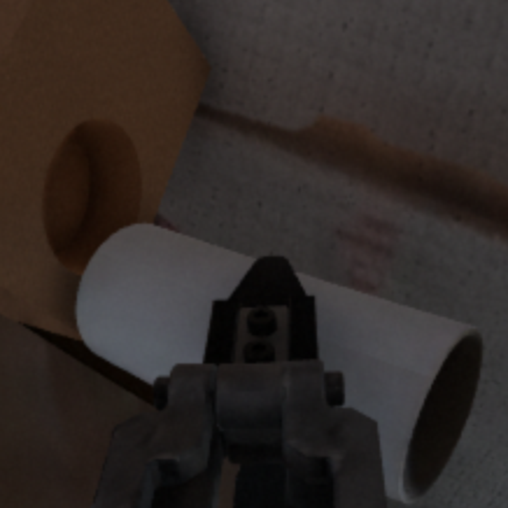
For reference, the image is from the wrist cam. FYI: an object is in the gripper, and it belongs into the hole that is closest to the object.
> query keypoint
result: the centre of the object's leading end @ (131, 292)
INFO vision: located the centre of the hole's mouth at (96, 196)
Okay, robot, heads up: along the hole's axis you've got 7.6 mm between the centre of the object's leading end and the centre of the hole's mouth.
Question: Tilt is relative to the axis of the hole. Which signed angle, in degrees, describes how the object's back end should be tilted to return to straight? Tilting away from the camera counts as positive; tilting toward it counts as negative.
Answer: +9.4°

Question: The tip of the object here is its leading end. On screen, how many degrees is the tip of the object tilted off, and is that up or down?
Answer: 7.8°, up

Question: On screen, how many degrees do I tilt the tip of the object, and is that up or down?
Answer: 7.8°, down

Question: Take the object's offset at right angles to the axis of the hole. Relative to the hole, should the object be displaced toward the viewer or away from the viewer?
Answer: Toward the viewer

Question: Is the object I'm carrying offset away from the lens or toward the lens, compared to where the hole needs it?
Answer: It's offset away from the lens.

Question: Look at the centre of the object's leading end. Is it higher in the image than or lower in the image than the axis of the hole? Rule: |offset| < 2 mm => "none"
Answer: lower
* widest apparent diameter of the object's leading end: 142 px
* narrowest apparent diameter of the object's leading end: 97 px
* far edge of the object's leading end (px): (177, 299)
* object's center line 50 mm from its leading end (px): (268, 350)
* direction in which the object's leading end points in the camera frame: [-0.78, -0.16, 0.61]
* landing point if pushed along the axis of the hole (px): (111, 287)
